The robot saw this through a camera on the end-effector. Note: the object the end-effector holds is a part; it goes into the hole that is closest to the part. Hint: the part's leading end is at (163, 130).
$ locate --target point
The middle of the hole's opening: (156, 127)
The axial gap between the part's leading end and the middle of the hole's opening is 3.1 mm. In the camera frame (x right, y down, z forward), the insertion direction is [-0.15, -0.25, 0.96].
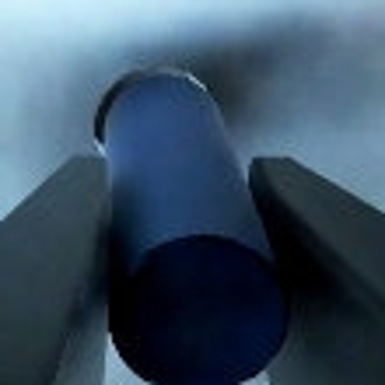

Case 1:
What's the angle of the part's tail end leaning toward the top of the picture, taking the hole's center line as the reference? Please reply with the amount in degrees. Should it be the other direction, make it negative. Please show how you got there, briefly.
Leading end at (163, 130)
30 mm back along its center line: (181, 226)
If it were straight, that would be at (221, 210)
The difference has a component of 15.6 px toward the bottom of the picture
At about 9.02 px/mm, that's 15.6 / 9.02 = 1.7 mm
Its tail end leans asin(1.7 / 30) = 3° that way, so its leading end points toward the top of the picture
So: -3
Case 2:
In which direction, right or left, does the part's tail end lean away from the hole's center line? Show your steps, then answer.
Leading end at (163, 130)
30 mm back along its center line: (181, 226)
If it were straight, that would be at (221, 210)
The difference has a component of 38.9 px left
At about 9.38 px/mm, that's 38.9 / 9.38 = 4.1 mm
Its tail end leans asin(4.1 / 30) = 8° that way, so its leading end points right
So: left
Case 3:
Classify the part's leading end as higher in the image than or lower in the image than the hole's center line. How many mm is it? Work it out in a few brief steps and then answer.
Leading end at (163, 130), hole at (156, 127)
Gap along the axis ≈ 3.1 mm
Pushed straight in, it lands at (158, 124)
Its miss has a component of 2.8 px toward the top of the picture
Scale that way ≈ 7.09 px/mm
Offset = 2.8 / 7.09 = 0.4 mm
So: higher, 0.4 mm
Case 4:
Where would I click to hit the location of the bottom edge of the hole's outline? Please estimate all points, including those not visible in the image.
(155, 186)
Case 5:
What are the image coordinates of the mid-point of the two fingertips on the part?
(162, 201)
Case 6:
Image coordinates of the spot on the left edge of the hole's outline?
(94, 130)
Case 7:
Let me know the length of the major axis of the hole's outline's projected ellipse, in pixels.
124 px
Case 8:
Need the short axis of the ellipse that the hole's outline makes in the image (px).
116 px
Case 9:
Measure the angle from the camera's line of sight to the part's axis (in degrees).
20 degrees
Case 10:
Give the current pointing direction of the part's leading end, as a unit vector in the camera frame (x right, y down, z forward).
[-0.02, -0.31, 0.95]
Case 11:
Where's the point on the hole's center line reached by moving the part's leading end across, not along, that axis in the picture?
(161, 133)
